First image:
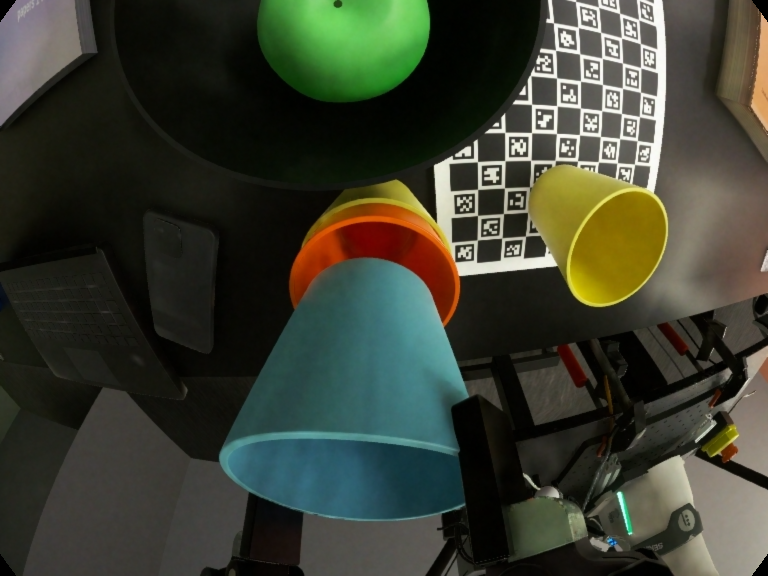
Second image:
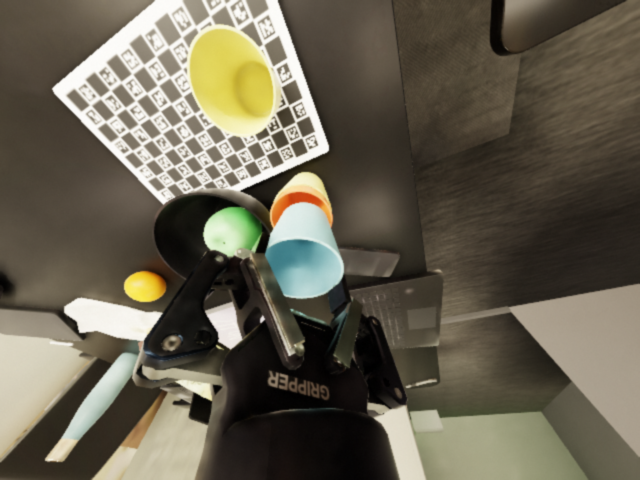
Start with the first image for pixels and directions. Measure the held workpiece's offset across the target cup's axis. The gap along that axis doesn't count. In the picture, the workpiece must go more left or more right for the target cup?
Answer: More right

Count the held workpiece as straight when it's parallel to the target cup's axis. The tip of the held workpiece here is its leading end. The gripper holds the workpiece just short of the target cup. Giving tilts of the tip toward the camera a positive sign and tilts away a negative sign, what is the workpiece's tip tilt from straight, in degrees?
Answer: +1.7°

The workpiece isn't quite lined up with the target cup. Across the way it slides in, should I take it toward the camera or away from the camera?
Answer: toward

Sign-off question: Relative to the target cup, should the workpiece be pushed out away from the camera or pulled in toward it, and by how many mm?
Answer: In toward the camera, 3.9 mm
